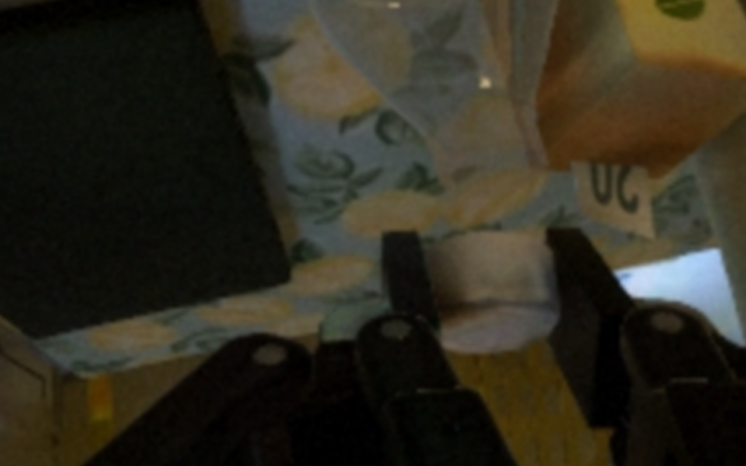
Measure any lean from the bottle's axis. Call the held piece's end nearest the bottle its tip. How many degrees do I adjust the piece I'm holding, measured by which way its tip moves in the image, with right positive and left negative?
-8°

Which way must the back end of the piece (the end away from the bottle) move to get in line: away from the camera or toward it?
Away from the camera

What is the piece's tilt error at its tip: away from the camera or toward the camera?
The tip is off by 5° away from the camera.

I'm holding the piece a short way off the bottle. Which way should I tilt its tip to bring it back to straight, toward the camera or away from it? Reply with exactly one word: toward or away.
toward

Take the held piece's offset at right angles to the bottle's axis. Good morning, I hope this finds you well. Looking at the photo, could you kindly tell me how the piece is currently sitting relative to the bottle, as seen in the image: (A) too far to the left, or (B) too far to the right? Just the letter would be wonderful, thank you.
A

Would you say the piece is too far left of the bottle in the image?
Yes
